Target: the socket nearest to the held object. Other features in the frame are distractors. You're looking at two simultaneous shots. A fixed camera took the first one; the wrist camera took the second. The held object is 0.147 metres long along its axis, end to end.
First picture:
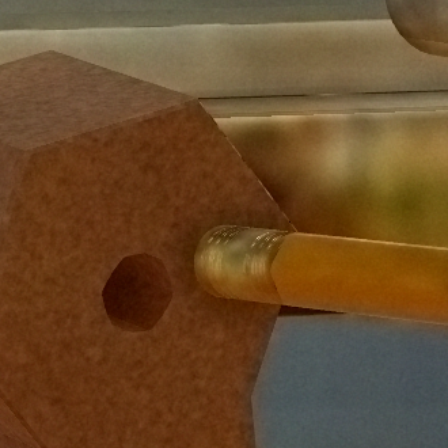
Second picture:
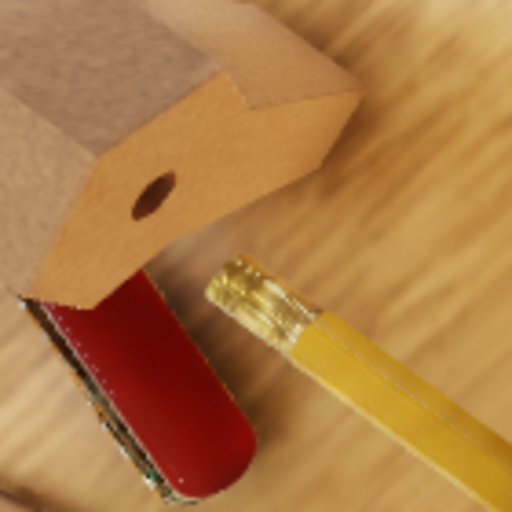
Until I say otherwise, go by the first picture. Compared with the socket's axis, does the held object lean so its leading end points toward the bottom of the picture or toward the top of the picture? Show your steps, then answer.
Leading end at [223, 259]
30 mm back along its center line: [405, 280]
If it were straight, that would be at [393, 321]
The difference has a component of 43.0 px toward the top of the picture
At about 10.4 px/mm, that's 43.0 / 10.4 = 4.1 mm
Its tail end leans asin(4.1 / 30) = 8° that way, so its leading end points toward the bottom of the picture
Answer: down
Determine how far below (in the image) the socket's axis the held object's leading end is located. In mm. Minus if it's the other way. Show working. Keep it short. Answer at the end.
Leading end at [223, 259], socket at [137, 293]
Gap along the axis ≈ 16.1 mm
Pushed straight in, it lands at [138, 228]
Its miss has a component of 61.0 px toward the top of the picture
Scale that way ≈ 9.76 px/mm
Offset = 61.0 / 9.76 = 6.2 mm
Answer: -6.2
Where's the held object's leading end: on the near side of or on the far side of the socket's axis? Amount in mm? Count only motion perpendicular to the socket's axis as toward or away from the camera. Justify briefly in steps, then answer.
The first picture: leading end at [223, 259], socket at [137, 293]
The second picture: leading end at [227, 275], socket at [154, 196]
Let g be the gap along the axis, d the offset away from the first picture's camera, and s the offset downward in the first picture
s ≈ -6.3 mm
In the first picture it looks 6.8 mm out along the axis: 0.57 g + 0.82 d + 0.01 s = 6.8
In the second picture it looks 12.9 mm out along the axis: 0.94 g + 0.01 d + 0.35 s = 12.9
Solving: g = 16.1 mm, d = -2.8 mm
Answer: near side, 2.8 mm
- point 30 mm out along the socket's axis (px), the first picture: [299, 355]
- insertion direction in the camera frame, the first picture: [-0.57, -0.20, 0.80]
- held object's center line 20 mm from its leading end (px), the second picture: [351, 366]
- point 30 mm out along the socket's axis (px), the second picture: [332, 326]
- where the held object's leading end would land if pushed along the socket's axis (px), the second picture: [125, 201]
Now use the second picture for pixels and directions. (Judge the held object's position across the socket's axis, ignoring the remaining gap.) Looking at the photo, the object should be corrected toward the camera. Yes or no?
No
